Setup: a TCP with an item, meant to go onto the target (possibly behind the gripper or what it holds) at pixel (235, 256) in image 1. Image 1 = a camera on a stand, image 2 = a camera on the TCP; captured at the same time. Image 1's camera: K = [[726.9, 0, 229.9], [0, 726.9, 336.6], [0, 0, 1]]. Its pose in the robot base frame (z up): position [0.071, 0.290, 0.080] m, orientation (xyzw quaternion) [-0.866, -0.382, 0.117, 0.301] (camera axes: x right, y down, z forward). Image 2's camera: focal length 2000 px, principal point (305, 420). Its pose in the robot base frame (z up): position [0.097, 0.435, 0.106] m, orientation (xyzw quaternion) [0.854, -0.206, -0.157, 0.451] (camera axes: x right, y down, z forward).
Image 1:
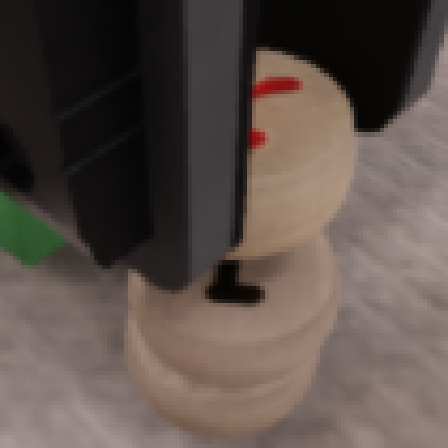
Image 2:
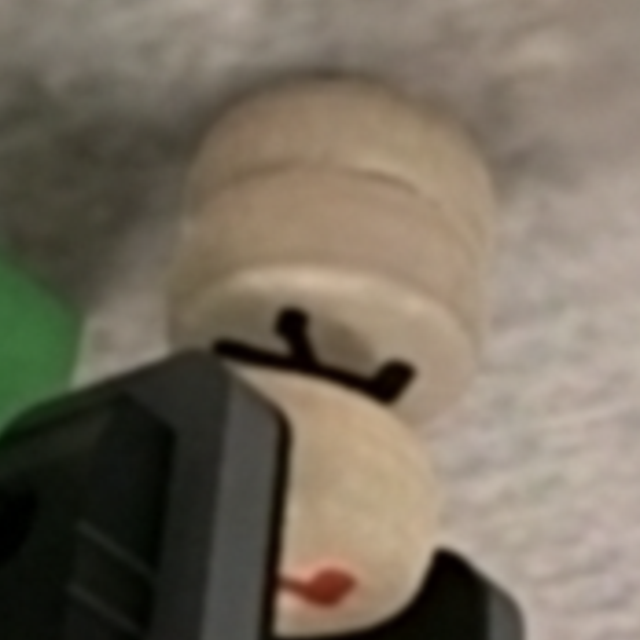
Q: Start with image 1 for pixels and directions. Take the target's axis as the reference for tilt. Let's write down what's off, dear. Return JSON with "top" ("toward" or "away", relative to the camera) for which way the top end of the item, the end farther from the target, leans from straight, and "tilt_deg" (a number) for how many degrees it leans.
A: {"top": "away", "tilt_deg": 2}
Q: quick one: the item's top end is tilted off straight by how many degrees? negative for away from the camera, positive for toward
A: -2°
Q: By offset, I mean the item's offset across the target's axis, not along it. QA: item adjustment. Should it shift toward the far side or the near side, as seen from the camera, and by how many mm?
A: Near side, 2.7 mm
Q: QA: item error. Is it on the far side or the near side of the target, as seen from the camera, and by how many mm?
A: Far side, 2.7 mm
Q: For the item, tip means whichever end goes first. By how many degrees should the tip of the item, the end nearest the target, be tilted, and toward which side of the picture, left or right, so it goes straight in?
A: 3° to the left
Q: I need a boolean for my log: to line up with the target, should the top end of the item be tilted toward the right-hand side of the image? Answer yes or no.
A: yes
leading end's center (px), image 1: (233, 188)
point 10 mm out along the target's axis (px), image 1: (238, 188)
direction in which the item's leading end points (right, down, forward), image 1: [0.03, 0.64, 0.77]
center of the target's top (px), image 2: (320, 367)
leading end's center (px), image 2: (274, 448)
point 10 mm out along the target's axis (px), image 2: (309, 480)
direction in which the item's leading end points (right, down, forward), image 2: [0.13, -0.85, 0.50]
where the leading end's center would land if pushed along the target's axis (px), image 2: (283, 364)
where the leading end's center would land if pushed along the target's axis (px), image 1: (231, 239)
